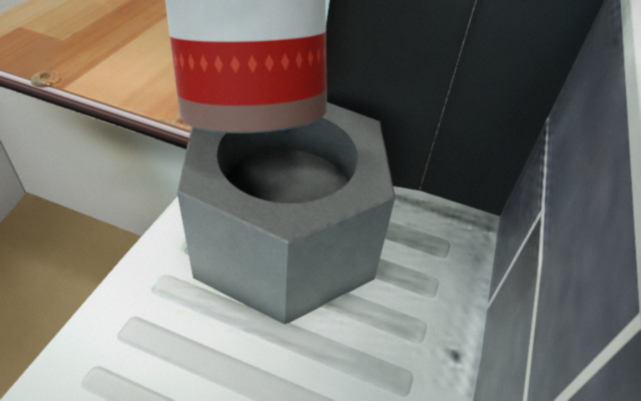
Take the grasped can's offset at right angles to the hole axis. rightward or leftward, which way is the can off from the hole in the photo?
leftward
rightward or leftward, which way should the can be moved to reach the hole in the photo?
rightward
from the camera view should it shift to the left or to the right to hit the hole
to the right
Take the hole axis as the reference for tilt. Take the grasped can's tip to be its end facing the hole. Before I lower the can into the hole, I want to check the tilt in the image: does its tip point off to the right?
Yes
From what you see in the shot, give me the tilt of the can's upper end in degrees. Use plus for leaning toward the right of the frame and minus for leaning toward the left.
-3°
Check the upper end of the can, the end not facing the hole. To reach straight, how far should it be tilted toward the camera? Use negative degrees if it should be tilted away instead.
22°
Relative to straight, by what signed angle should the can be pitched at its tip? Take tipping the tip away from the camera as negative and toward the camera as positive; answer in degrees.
-22°
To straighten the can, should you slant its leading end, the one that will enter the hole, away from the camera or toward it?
away
